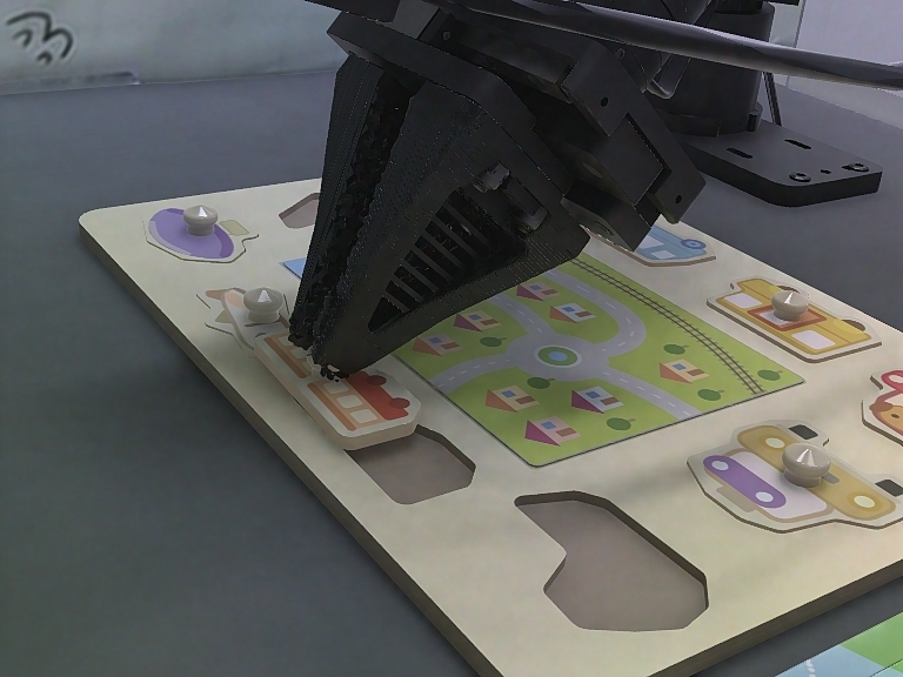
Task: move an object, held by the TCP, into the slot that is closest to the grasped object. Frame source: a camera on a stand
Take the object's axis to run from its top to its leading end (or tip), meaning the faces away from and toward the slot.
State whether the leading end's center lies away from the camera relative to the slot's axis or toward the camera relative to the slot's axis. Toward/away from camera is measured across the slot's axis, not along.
away
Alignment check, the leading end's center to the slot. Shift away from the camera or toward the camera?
toward
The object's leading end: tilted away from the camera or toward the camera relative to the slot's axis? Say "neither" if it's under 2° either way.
neither
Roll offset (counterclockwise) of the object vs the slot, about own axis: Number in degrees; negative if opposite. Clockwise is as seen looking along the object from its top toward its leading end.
-1
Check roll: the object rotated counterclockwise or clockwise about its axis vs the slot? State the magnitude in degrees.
clockwise, 1°
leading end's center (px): (336, 385)
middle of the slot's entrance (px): (384, 432)
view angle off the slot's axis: 58°
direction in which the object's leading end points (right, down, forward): [-0.07, 0.88, 0.46]
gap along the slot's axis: 1.8 mm
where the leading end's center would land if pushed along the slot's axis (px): (336, 391)
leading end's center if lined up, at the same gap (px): (384, 427)
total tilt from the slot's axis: 1°
